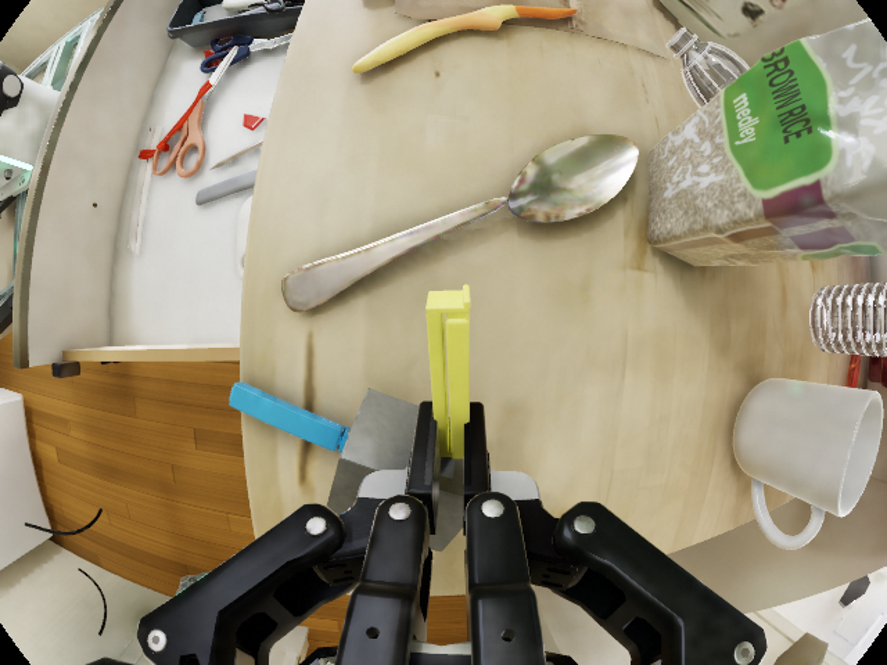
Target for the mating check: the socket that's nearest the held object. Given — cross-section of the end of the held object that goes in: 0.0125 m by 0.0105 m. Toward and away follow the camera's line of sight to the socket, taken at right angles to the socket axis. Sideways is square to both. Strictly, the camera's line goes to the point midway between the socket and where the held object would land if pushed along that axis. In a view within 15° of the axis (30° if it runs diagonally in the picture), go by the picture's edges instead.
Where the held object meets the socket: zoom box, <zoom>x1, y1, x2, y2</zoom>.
<zoom>330, 310, 560, 540</zoom>
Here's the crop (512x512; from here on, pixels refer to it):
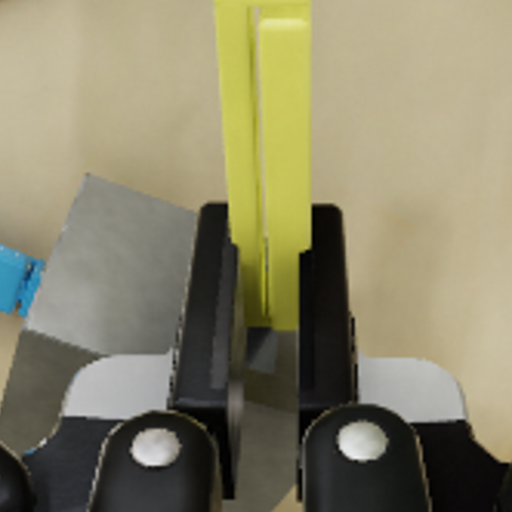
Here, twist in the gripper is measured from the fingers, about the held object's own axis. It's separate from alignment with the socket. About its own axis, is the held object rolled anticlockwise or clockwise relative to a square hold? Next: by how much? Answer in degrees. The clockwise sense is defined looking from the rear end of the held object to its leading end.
0°
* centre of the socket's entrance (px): (243, 333)
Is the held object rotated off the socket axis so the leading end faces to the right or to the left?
right
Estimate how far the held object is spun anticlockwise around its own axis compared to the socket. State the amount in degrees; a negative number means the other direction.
3
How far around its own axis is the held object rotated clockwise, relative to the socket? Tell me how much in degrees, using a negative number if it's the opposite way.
-3
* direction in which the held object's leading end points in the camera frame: [0.04, 0.87, 0.50]
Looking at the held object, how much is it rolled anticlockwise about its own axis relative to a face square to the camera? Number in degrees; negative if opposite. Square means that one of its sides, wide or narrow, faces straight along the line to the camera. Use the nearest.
-2
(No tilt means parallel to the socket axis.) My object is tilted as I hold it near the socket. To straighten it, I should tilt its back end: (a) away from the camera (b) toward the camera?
a
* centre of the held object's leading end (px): (274, 307)
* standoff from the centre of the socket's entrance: 9 mm
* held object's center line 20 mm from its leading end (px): (270, 208)
